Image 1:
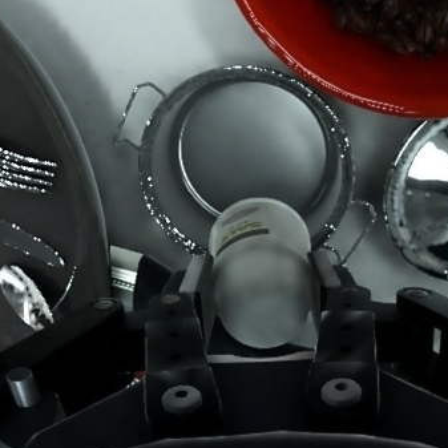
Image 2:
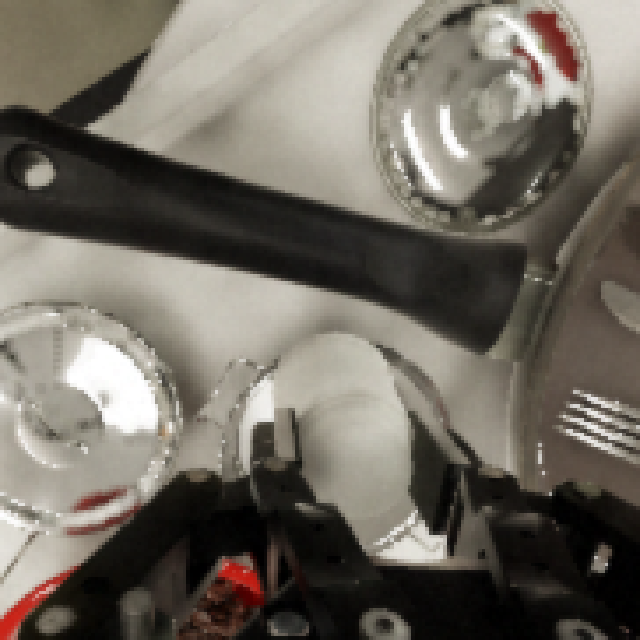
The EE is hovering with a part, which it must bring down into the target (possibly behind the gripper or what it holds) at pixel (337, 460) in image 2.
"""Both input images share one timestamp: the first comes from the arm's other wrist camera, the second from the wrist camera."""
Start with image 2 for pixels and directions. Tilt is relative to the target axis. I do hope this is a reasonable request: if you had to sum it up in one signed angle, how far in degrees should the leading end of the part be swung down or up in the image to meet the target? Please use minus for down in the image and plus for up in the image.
-10°

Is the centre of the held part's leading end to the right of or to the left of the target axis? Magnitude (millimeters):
6.7 mm left

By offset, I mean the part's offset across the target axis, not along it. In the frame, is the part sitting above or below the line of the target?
Above

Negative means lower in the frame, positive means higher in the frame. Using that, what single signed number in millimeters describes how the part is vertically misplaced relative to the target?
+31.1 mm

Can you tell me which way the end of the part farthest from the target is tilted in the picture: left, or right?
Left
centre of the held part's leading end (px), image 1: [259, 245]
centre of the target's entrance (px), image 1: [242, 177]
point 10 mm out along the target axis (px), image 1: [239, 185]
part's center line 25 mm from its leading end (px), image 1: [261, 265]
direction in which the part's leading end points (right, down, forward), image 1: [-0.08, -0.09, 0.99]
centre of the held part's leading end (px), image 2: [330, 390]
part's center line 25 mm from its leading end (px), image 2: [339, 415]
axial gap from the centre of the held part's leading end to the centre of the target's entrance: 6.6 mm
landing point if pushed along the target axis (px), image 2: [326, 387]
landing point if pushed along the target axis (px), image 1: [261, 239]

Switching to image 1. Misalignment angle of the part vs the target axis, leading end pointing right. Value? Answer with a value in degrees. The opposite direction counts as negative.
-5

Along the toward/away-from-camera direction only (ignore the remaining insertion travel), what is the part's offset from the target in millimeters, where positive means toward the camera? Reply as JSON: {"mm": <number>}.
{"mm": -27.1}

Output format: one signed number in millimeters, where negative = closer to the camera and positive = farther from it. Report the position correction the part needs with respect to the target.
-27.1
